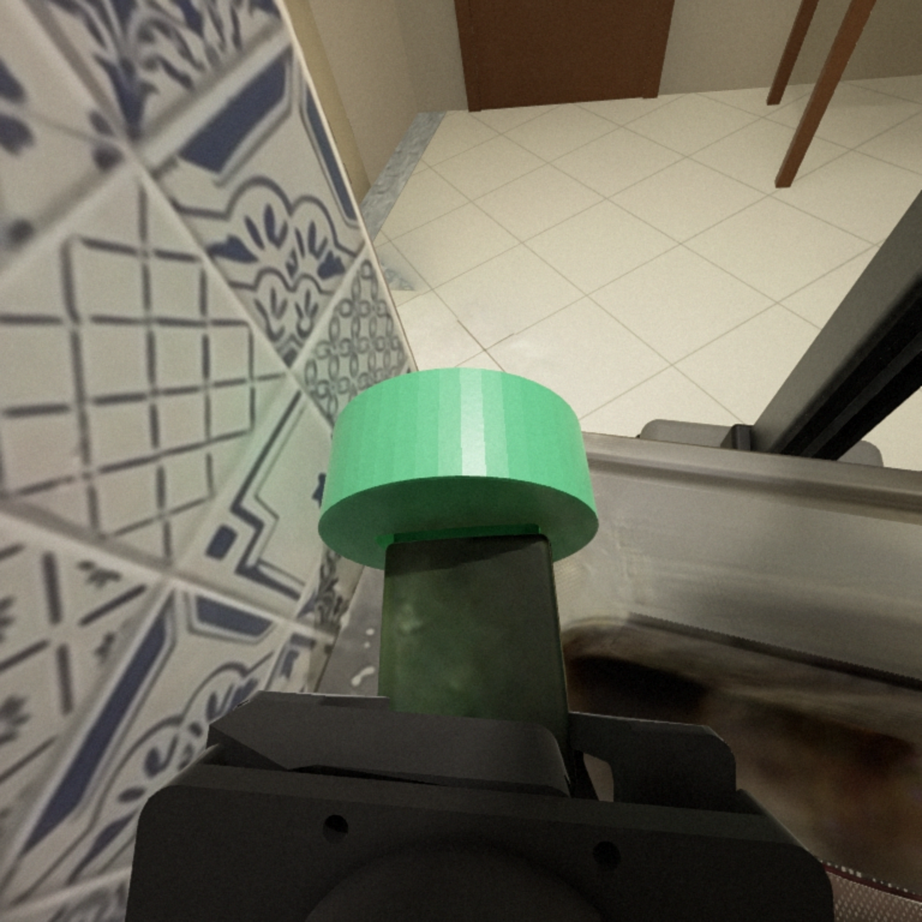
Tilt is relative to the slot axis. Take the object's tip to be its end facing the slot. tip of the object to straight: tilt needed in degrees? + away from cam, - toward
+4°
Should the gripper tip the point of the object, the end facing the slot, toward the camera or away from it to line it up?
Away from it
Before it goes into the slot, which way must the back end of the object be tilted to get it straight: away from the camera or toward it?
The back end must be tilted 4° toward the camera.
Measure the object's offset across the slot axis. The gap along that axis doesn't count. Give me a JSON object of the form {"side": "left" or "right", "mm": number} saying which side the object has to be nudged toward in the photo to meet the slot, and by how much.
{"side": "left", "mm": 4.2}
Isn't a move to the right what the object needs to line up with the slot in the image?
No
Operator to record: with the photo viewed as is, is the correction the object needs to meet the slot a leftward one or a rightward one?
Leftward
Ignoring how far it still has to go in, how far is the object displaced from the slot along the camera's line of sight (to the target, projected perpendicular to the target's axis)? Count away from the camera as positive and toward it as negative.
-10.7 mm
